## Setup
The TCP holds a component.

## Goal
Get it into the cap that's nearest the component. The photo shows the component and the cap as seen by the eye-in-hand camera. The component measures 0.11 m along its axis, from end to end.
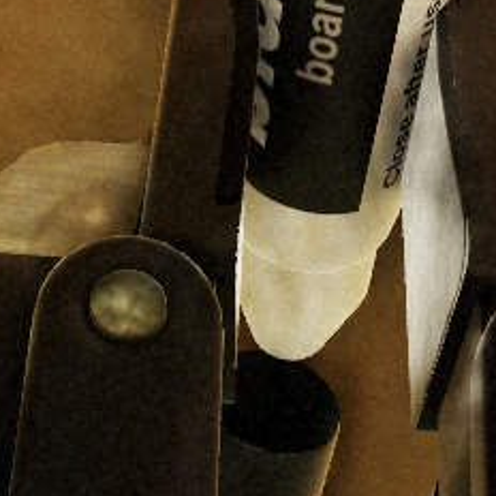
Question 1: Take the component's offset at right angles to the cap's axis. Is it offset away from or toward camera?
Away
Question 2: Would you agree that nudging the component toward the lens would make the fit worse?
No
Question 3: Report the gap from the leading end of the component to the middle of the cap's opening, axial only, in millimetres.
6
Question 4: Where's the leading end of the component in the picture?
[289, 328]
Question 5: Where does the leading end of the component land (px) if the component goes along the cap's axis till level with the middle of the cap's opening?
[273, 372]
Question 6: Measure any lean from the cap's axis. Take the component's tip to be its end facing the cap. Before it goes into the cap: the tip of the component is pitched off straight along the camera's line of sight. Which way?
Away from the lens
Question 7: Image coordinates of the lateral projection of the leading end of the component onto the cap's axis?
[287, 358]
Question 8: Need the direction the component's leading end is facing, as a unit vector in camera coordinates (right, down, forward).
[-0.08, 0.72, 0.68]
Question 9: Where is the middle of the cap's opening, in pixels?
[271, 402]
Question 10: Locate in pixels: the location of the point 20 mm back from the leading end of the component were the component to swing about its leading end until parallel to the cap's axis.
[342, 181]
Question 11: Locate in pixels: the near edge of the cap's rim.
[254, 450]
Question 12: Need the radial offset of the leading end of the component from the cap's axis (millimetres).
5
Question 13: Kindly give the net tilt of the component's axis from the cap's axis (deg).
15
